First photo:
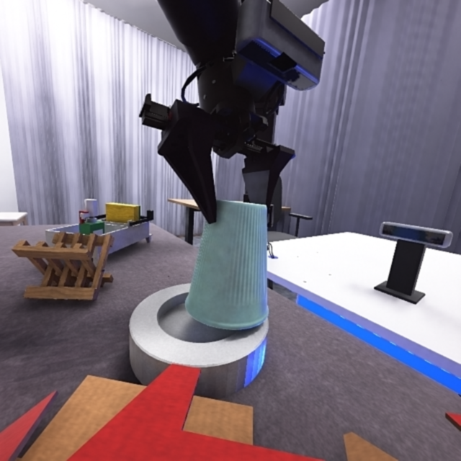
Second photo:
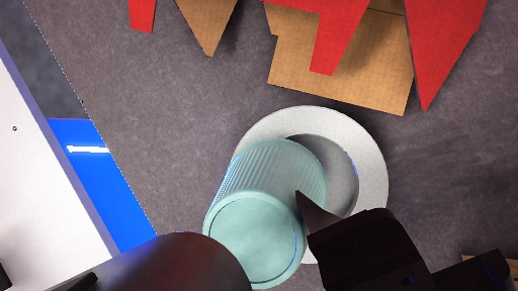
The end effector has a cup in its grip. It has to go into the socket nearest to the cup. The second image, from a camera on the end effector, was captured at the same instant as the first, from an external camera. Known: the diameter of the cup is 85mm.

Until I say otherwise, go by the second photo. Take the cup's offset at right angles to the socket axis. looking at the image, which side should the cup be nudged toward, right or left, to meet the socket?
right
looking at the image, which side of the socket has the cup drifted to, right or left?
left
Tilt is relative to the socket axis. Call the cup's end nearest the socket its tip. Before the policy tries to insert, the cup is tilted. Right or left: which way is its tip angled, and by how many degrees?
Right, 2 degrees
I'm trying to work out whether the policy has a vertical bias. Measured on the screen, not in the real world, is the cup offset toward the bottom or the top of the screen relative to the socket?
Bottom
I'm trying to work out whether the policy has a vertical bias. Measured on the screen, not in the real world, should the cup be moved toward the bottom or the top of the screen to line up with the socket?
Top
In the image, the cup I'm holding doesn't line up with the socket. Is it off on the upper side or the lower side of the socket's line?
lower
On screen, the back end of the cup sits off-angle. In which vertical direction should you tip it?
Up
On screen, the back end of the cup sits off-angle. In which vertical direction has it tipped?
Down
